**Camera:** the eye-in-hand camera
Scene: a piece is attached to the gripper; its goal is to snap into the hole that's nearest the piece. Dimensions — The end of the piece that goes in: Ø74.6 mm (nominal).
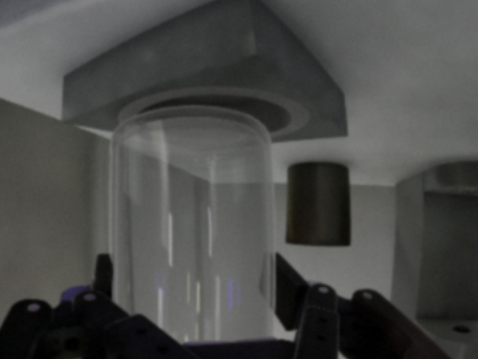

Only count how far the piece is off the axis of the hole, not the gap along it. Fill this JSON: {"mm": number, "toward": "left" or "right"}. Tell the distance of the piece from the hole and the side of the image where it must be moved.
{"mm": 12, "toward": "right"}

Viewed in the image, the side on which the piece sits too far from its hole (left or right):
Left

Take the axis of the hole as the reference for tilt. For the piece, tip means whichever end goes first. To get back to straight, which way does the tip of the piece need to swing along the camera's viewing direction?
Toward the camera
